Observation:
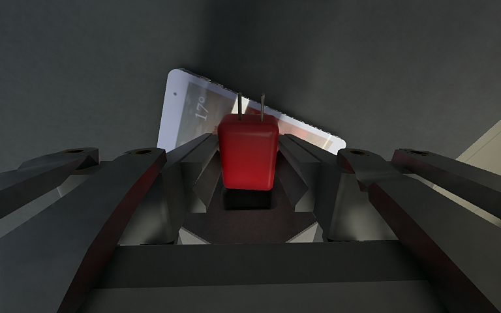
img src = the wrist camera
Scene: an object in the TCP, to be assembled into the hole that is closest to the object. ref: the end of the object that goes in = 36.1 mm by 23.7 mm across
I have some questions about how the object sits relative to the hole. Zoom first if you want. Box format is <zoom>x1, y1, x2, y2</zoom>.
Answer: <zoom>180, 90, 340, 250</zoom>
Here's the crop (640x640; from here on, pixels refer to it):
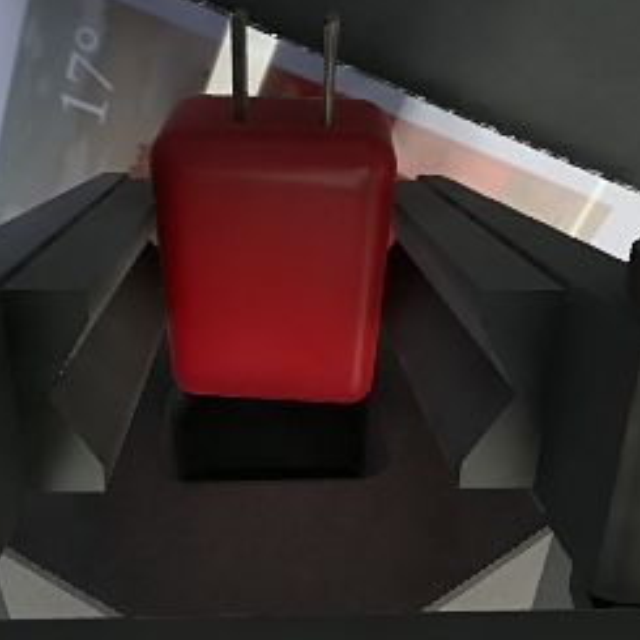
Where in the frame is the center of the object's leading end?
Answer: (274, 364)
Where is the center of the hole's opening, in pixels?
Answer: (271, 423)
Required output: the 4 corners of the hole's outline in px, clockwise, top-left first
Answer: (171, 378), (368, 375), (395, 477), (149, 483)
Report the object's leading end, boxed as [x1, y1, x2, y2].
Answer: [175, 324, 363, 410]
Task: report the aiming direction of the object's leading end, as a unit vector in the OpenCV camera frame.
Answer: [0.00, 0.83, 0.56]
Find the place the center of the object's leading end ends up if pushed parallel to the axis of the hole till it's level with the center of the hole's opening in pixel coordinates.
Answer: (274, 380)
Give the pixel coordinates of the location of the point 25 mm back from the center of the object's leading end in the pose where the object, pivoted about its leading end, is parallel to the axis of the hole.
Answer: (273, 245)
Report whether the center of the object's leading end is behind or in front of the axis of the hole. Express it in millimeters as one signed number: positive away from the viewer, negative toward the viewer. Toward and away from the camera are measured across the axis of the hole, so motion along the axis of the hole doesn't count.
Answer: 12.3
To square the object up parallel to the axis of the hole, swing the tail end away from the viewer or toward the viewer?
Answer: Away
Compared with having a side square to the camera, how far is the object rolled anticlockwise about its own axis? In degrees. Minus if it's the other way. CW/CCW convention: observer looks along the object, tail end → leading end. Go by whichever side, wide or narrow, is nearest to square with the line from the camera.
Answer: -5
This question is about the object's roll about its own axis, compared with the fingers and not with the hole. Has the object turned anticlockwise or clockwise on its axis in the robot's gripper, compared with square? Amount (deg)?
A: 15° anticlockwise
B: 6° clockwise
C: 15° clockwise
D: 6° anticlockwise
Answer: B
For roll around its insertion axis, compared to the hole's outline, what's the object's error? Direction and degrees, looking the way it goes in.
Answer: Clockwise 6°
